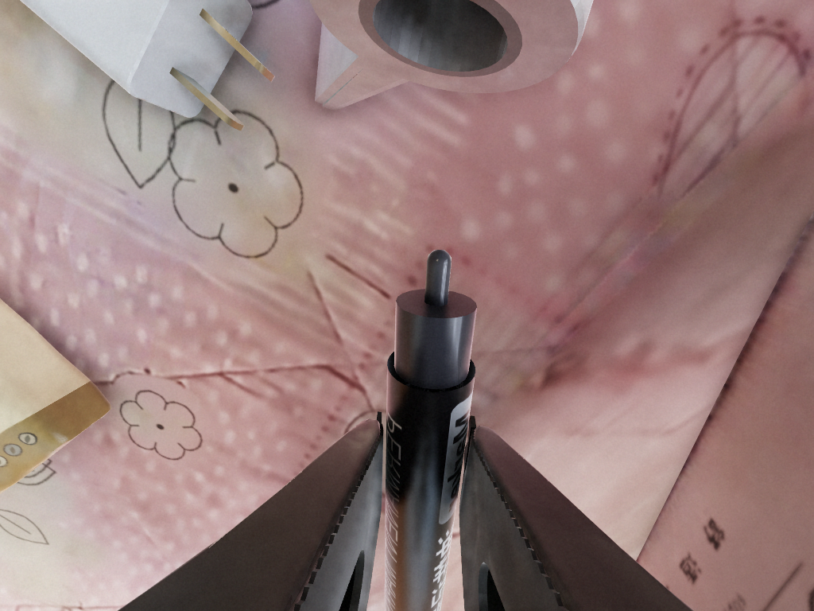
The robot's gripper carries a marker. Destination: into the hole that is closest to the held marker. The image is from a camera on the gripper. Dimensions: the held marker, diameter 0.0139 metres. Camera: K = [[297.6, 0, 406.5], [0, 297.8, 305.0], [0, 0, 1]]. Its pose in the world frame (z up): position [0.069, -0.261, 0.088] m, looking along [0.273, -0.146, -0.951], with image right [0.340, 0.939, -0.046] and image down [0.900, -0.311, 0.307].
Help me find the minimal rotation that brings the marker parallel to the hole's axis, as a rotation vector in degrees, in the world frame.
[-2, -3, -9]
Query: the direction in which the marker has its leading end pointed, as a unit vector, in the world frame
[-0.92, 0.38, 0.07]
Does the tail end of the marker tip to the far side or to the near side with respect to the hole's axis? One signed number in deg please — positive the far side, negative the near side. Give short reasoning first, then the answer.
If it were straight, the marker would be seen about 96° from end-on
It's seen about 101° from end-on
Its tail end leans 101 - 96 = 5° to the far side, so its leading end points to the near side
Answer: +5
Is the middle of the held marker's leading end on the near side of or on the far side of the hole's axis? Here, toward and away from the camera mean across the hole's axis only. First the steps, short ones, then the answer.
Leading end at (440, 249), hole at (439, 38)
Gap along the axis ≈ 23.8 mm
Pushed straight in, it lands at (490, 36)
Its miss has a component of 12.4 px to the near side
Scale that way ≈ 4.92 px/mm
Offset = 12.4 / 4.92 = 2.5 mm
Answer: near side
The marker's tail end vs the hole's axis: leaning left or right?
right
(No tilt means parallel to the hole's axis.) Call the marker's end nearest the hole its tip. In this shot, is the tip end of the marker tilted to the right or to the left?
It's tilted to the left.
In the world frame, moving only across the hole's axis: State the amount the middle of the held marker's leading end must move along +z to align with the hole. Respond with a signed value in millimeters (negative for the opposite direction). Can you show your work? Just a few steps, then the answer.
Move right ≈ -5.7 mm, along [0.52, 0.85, 0.02]
Move to the far side ≈ 2.5 mm, along [0.01, 0.02, -1.00]
z: -5.7 × 0.02 + 2.5 × -1.0 = -2.6 mm
Answer: -2.6
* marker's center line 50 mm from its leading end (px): (420, 501)
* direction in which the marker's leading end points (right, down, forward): [0.04, -0.93, -0.37]
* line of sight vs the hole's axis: 66 degrees
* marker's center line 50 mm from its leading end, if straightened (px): (377, 512)
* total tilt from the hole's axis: 10 degrees
